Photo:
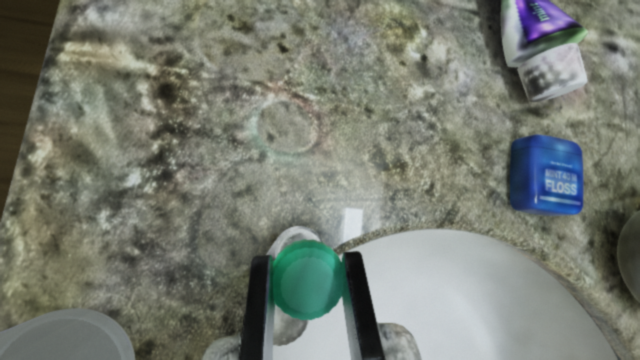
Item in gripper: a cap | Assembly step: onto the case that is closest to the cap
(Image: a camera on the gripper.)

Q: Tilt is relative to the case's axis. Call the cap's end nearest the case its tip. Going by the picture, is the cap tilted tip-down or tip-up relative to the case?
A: tip-up
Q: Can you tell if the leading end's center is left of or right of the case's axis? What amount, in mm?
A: 2 mm right
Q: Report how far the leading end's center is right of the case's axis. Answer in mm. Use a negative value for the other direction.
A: 2
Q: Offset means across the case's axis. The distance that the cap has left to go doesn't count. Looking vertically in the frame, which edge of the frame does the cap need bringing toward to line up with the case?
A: The top edge
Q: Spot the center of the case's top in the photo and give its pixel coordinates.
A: x=299, y=254
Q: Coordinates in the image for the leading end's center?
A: x=307, y=275
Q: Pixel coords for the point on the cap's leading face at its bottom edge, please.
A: x=306, y=313
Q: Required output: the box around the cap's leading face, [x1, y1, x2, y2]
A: [269, 239, 343, 312]
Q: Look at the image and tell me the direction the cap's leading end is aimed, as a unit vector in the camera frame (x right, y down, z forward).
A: [-0.10, 0.02, 0.99]
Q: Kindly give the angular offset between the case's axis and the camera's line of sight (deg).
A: 9.0
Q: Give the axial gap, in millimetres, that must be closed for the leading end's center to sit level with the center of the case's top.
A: Unclear when looking along the axis: about 22 to 38 mm. A side view would help.
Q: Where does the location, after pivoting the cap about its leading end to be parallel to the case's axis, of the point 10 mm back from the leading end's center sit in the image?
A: x=308, y=281
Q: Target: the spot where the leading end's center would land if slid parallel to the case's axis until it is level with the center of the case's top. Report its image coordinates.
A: x=302, y=262
